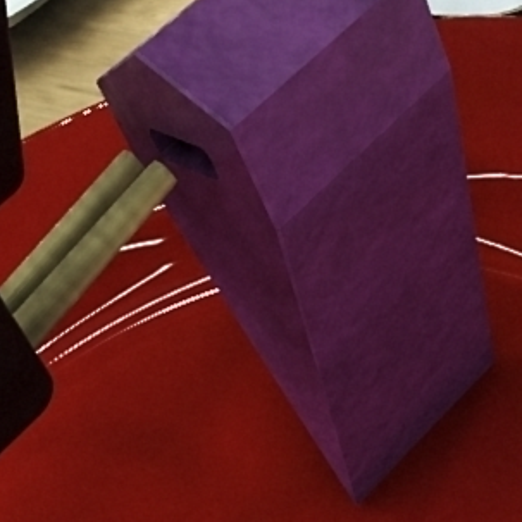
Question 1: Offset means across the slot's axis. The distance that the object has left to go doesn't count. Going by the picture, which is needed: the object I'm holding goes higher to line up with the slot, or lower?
lower

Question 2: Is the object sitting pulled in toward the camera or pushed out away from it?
Pushed out away from the camera, 1.4 mm.

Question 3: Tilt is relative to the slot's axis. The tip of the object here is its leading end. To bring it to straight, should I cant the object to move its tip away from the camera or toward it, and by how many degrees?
Tip away from the camera, 6°

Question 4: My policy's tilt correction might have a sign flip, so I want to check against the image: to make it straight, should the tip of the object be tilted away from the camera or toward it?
The tip should be tilted away from the camera.

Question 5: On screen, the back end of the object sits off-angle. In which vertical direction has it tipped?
Down
